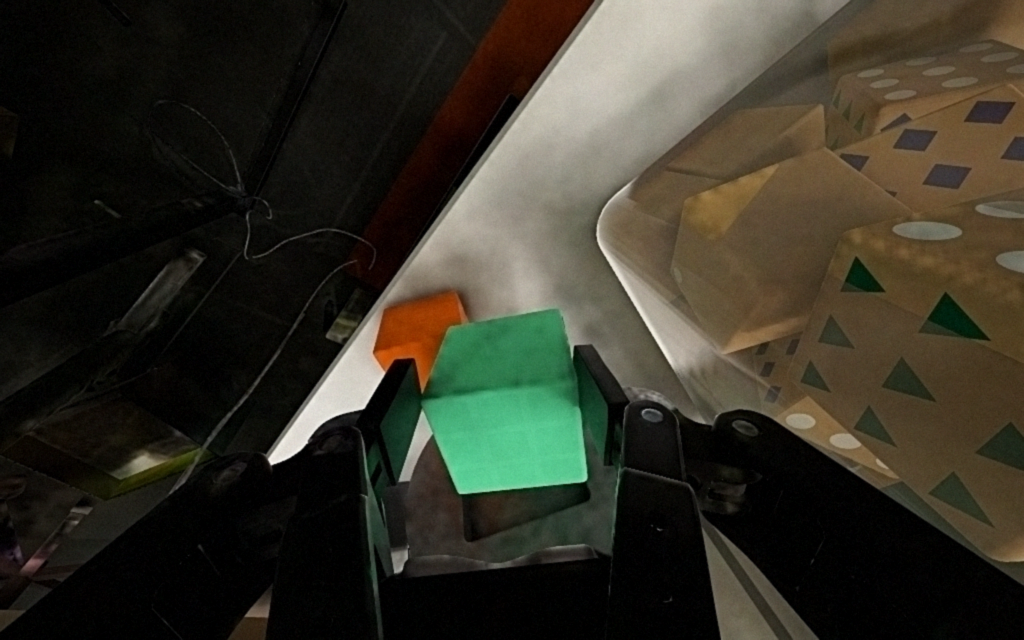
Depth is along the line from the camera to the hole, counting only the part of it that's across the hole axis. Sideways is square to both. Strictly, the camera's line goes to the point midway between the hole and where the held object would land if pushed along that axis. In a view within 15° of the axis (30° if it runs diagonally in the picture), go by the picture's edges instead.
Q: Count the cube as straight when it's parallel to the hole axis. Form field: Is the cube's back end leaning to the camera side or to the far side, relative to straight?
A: The back end leans 4° to the far side.

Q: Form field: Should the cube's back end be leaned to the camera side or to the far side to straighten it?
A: The back end should be leaned 4° to the camera side.

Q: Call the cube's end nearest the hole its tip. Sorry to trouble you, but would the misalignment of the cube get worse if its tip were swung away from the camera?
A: No

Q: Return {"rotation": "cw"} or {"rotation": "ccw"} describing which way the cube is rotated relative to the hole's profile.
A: {"rotation": "cw"}

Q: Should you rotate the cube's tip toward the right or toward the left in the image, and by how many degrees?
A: Toward the right, 5°

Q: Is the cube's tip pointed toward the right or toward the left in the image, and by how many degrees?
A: Toward the left, 5°

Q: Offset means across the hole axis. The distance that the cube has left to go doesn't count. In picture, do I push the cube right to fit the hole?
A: No

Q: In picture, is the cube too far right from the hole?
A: Yes
